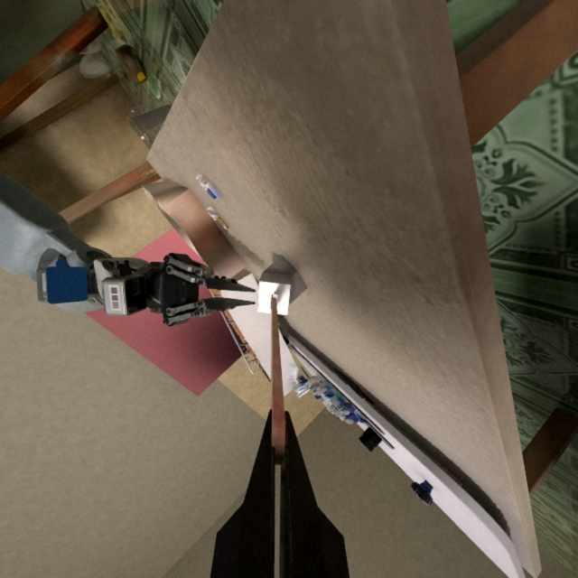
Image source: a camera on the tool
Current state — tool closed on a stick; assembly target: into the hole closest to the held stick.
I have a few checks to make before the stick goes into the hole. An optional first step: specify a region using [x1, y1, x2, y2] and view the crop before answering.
[220, 260, 320, 360]
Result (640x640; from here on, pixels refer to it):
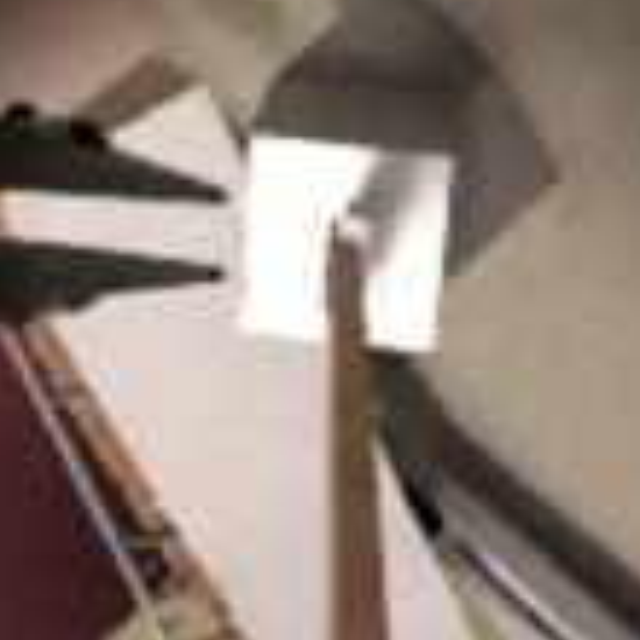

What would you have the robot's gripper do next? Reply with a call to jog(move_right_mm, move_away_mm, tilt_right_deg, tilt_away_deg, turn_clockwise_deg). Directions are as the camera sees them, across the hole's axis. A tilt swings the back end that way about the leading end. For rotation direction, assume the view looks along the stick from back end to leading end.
jog(-0.1, -0.4, -4, 15, 1)

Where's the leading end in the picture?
(343, 278)

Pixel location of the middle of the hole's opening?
(345, 268)

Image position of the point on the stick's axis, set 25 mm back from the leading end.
(344, 322)

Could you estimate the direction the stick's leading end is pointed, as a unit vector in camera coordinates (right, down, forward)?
[-0.06, -0.17, 0.98]

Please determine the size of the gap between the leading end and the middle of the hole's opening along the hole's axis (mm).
2.7

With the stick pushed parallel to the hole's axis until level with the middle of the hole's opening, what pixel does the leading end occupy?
(345, 270)

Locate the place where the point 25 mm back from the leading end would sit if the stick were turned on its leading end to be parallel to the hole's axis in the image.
(321, 365)

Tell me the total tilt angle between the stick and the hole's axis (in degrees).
16
